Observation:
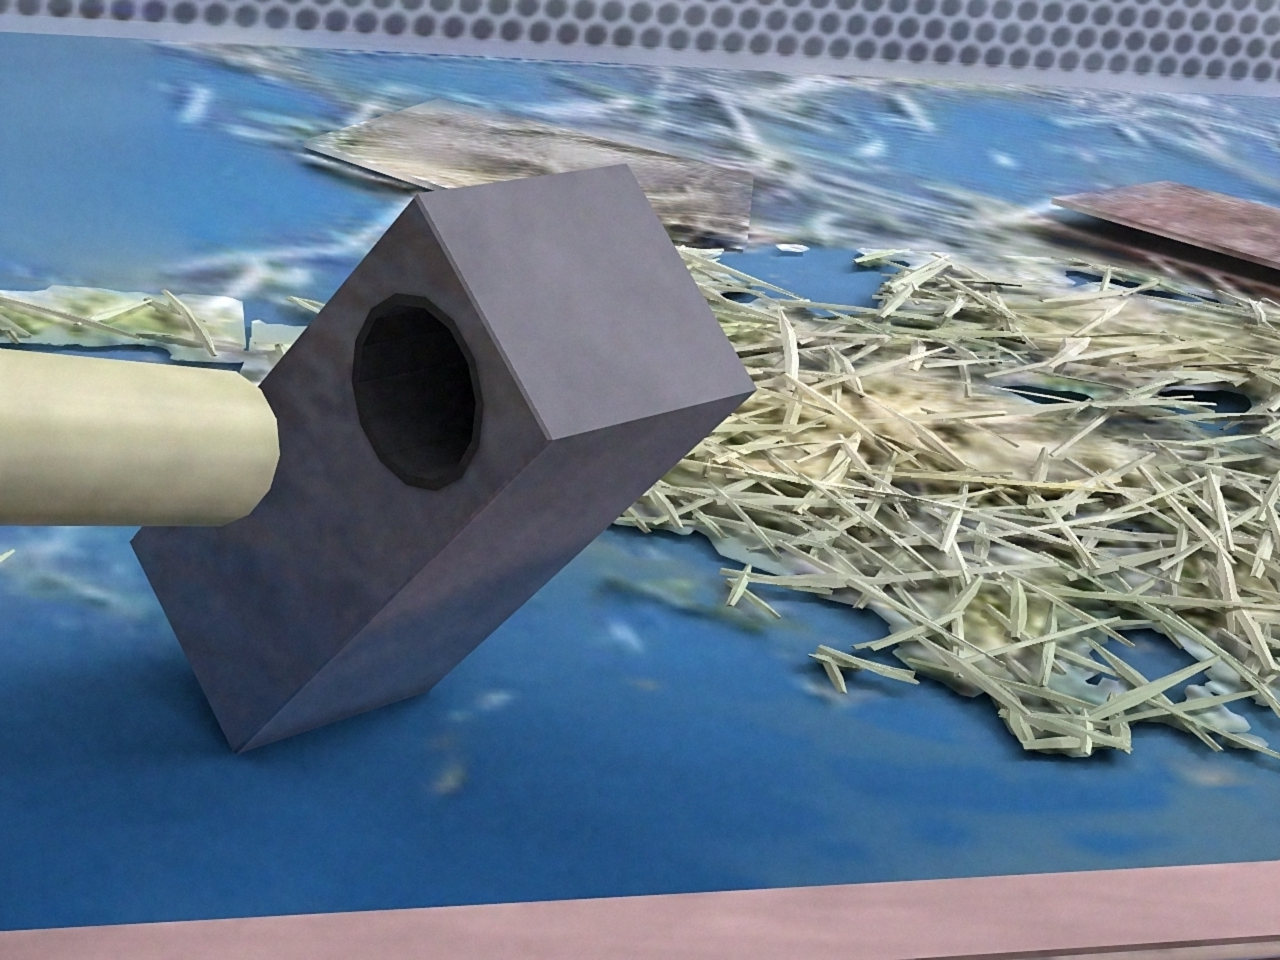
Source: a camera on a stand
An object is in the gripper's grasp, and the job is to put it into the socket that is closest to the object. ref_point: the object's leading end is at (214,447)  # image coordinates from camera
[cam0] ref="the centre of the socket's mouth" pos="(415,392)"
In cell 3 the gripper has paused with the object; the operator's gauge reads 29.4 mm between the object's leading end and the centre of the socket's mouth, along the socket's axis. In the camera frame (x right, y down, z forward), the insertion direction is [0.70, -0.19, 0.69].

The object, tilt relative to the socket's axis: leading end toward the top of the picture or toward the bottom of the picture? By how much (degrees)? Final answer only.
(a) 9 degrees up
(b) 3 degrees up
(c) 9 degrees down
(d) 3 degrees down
c
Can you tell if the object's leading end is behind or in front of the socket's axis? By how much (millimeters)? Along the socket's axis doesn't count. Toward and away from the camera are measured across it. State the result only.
8.5 mm behind
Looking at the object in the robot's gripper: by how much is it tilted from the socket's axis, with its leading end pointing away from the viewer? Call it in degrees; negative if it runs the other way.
20
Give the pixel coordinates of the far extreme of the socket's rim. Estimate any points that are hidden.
(362,404)
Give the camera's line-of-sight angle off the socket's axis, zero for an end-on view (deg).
51
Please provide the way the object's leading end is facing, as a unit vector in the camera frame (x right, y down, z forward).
[0.45, 0.02, 0.89]
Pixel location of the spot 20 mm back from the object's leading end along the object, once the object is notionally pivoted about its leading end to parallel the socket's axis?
(88,474)
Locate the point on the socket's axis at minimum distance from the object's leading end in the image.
(247,428)
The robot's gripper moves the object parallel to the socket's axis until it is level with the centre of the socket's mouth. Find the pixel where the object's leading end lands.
(381,410)
